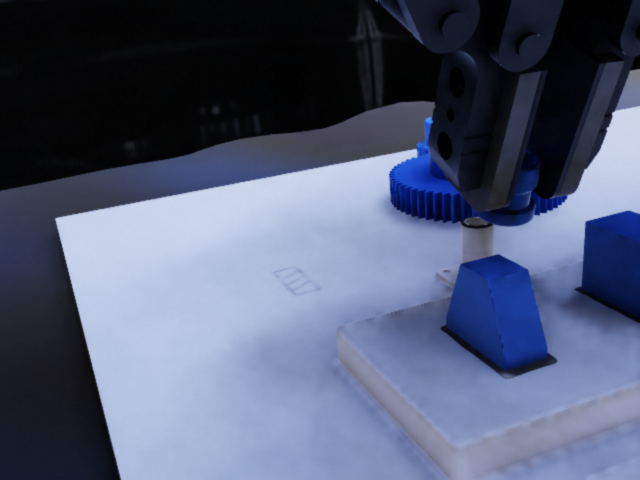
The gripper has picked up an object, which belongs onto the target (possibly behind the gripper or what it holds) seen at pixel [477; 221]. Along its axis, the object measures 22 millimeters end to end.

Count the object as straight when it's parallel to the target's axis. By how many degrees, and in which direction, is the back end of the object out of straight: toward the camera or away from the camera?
11°, toward the camera
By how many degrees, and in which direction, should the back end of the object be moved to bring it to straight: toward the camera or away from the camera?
11°, away from the camera
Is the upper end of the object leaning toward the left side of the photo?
No
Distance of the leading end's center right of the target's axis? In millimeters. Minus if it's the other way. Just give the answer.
+6.5
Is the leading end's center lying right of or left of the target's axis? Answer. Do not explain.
Right
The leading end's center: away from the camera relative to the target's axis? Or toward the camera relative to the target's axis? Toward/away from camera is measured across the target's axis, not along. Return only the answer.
Toward
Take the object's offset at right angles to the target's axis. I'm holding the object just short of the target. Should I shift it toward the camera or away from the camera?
I should shift it away from the camera.
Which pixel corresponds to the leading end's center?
(503,212)
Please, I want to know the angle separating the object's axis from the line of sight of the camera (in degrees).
61 degrees
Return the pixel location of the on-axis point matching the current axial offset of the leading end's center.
(477,206)
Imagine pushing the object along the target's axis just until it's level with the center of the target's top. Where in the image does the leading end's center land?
(503,228)
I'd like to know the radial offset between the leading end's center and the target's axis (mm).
8.8 mm
